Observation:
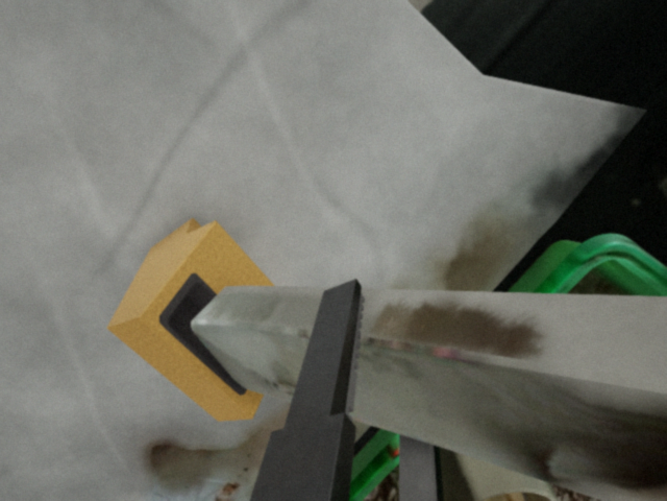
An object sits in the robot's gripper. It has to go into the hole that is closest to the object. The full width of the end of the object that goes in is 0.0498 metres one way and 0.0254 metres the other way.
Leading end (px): [230, 337]
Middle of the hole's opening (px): [218, 335]
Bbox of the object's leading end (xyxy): [188, 290, 268, 384]
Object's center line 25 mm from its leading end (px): [259, 342]
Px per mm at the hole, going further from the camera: 1.6
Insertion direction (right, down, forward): [-0.77, 0.26, 0.59]
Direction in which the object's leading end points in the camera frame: [-0.69, 0.04, 0.72]
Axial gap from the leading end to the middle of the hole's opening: 8 mm
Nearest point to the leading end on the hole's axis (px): [228, 332]
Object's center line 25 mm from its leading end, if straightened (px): [264, 329]
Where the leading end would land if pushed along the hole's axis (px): [220, 339]
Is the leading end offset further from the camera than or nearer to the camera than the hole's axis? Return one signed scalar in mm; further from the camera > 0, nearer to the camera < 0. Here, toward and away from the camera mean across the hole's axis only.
1
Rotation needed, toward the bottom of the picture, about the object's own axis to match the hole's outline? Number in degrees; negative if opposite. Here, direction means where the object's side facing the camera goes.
5
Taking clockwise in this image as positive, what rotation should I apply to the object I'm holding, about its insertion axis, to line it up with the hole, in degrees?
-5°
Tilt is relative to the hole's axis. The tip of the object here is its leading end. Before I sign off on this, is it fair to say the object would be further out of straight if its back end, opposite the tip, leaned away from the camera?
No
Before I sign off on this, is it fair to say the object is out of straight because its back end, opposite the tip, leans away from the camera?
No
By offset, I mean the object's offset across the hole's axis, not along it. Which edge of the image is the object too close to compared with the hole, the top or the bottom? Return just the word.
bottom
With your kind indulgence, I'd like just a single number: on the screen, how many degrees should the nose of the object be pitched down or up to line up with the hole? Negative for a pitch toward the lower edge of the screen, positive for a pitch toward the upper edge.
-12°
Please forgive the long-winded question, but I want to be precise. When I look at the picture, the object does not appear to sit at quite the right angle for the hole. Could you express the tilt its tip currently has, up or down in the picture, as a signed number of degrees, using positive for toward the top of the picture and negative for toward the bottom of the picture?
+12°
